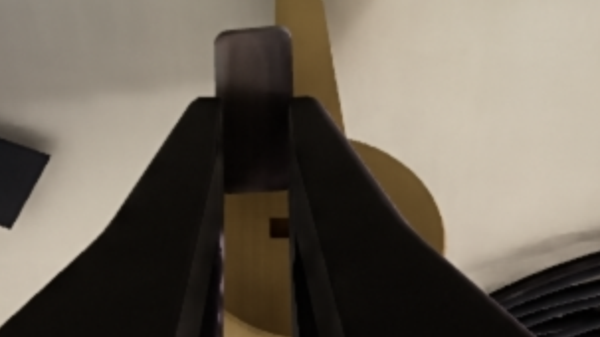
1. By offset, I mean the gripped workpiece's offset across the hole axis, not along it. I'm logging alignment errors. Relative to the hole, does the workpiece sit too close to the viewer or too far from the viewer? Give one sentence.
It sits too close to the viewer.

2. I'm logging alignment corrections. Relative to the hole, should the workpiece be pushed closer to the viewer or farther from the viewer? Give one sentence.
It should be pushed farther from the viewer.

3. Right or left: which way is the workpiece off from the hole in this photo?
It's off to the left.

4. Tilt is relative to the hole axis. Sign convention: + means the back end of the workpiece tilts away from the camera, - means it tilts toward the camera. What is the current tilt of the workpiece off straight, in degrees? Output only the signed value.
+16

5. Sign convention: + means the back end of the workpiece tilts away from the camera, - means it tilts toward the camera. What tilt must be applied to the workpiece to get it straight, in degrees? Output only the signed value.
-16
